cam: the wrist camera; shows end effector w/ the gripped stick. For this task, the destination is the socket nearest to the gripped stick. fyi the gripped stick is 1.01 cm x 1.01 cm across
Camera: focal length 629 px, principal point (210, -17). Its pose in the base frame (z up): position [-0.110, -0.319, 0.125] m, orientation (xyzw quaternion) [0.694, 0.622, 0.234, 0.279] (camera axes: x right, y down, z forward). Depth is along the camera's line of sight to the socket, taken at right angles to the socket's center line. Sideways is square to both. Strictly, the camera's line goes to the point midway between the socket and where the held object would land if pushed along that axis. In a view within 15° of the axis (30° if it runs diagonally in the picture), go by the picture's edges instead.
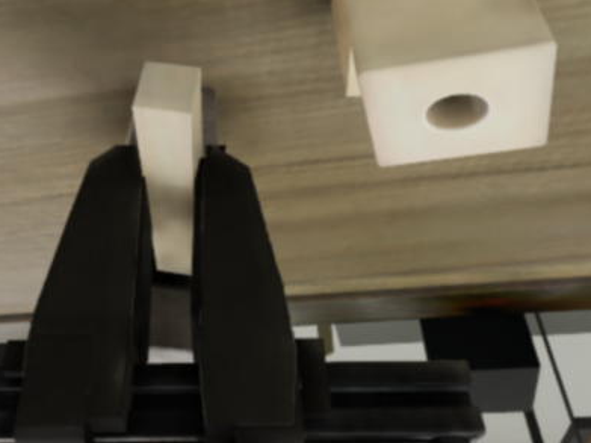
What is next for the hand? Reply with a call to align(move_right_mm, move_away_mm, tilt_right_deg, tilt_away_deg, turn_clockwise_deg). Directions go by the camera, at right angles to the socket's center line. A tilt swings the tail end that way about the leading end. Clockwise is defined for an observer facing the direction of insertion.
align(-2.4, -1.5, 12, 7, -7)
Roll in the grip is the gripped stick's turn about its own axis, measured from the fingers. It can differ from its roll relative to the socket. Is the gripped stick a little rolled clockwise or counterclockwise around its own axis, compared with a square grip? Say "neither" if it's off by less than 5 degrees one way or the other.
clockwise
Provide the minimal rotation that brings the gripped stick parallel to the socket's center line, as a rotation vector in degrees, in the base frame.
[-1, -2, -13]
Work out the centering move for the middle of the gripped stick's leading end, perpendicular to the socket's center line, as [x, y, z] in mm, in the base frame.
[-0.9, -2.6, 0.5]
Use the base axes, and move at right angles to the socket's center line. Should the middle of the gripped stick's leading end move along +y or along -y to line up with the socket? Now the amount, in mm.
-y, 2.6 mm
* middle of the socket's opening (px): (166, 260)
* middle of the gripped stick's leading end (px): (180, 252)
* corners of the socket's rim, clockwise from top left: (146, 234), (190, 240), (188, 287), (141, 281)
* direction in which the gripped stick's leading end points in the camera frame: [0.00, 0.71, 0.70]
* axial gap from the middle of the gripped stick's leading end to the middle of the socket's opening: 3.8 mm
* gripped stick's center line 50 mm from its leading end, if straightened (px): (232, 142)
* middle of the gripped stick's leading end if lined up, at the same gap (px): (169, 253)
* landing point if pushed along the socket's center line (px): (177, 259)
